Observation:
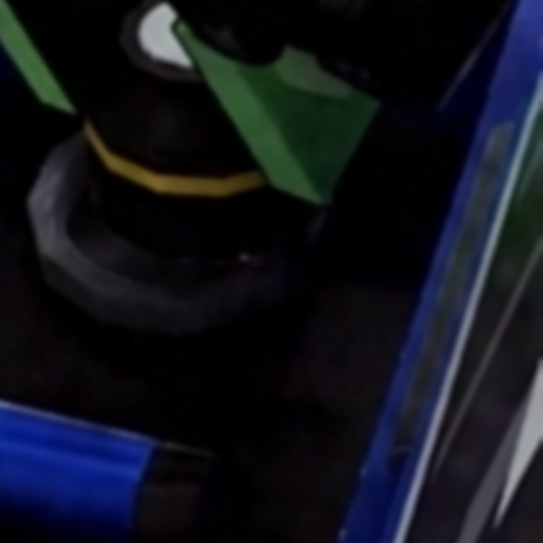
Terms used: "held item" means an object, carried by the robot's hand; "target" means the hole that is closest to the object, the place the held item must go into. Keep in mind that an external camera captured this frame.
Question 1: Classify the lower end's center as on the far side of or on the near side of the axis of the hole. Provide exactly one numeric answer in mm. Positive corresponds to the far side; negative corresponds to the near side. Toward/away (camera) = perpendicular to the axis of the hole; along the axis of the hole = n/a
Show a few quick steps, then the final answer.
Lower end at (207, 193), hole at (178, 194)
Gap along the axis ≈ 5.4 mm
Pushed straight in, it lands at (211, 224)
Its miss has a component of 32.6 px to the near side
Scale that way ≈ 5.42 px/mm
Offset = 32.6 / 5.42 = 6.0 mm
So: -6.0
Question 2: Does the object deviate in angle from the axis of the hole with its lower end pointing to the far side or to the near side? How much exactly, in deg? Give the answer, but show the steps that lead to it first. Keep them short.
Lower end at (207, 193)
10 mm back along its center line: (205, 129)
If it were straight, that would be at (200, 133)
The difference has a component of 4.1 px to the far side
At about 5.43 px/mm, that's 4.1 / 5.43 = 0.8 mm
Its back end leans asin(0.8 / 10) = 5° that way, so its lower end points to the near side
So: near side, 5 degrees
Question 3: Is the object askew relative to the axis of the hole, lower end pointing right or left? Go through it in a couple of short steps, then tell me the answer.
Lower end at (207, 193)
10 mm back along its center line: (205, 129)
If it were straight, that would be at (200, 133)
The difference has a component of 5.7 px right
At about 8.26 px/mm, that's 5.7 / 8.26 = 0.7 mm
Its back end leans asin(0.7 / 10) = 4° that way, so its lower end points left
So: left
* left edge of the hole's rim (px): (55, 208)
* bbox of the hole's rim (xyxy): [56, 112, 303, 282]
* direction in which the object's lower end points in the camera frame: [0.13, 0.83, 0.55]
